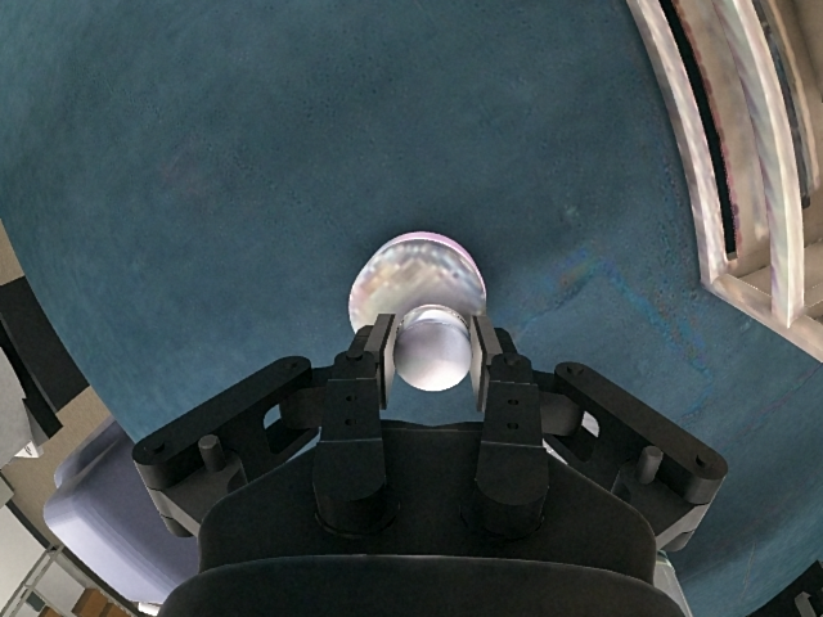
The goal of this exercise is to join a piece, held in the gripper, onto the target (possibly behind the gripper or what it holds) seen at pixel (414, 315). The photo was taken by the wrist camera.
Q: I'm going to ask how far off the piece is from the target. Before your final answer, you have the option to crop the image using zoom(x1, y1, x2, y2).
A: zoom(270, 160, 560, 450)
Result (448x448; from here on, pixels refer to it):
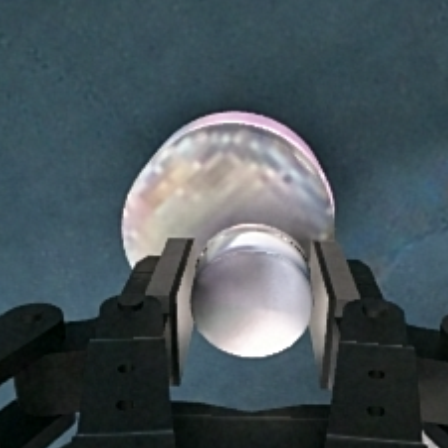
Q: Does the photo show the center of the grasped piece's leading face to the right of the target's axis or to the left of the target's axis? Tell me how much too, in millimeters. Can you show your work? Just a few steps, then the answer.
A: Leading end at (252,273), target at (223,240)
Gap along the axis ≈ 7.8 mm
Pushed straight on, it lands at (253,261)
Its miss has a component of 31.3 px right
Scale that way ≈ 3.61 px/mm
Offset = 31.3 / 3.61 = 8.7 mm
=> 8.7 mm right
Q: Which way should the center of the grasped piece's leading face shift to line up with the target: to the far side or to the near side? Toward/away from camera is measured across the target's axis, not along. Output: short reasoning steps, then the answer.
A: Leading end at (252,273), target at (223,240)
Gap along the axis ≈ 7.8 mm
Pushed straight on, it lands at (253,261)
Its miss has a component of 19.4 px to the far side
Scale that way ≈ 3.31 px/mm
Offset = 19.4 / 3.31 = 5.9 mm
=> near side
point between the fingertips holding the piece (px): (252,284)
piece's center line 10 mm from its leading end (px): (252,290)
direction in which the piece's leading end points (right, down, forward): [0.07, -0.35, 0.93]
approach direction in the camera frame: [0.06, -0.36, 0.93]
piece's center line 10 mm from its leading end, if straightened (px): (252,290)
